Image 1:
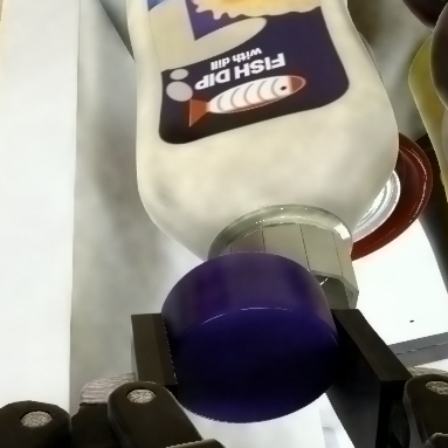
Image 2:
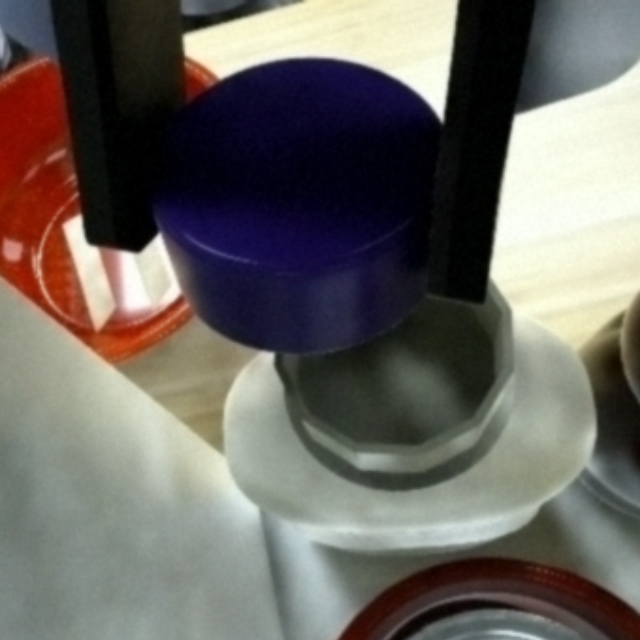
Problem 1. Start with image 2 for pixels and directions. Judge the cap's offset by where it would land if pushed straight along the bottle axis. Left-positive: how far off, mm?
9.2 mm
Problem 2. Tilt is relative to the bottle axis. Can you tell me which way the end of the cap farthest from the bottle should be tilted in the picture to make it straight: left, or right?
Left
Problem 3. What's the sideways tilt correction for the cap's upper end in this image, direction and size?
Left, 6°
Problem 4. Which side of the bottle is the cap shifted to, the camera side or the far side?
The far side, 15.6 mm.
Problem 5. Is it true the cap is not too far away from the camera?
No
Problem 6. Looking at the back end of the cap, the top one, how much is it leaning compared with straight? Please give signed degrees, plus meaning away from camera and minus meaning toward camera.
+12°
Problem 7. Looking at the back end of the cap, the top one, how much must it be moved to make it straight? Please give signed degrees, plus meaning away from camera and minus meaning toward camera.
-12°
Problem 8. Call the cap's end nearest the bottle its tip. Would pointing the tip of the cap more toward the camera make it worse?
Yes
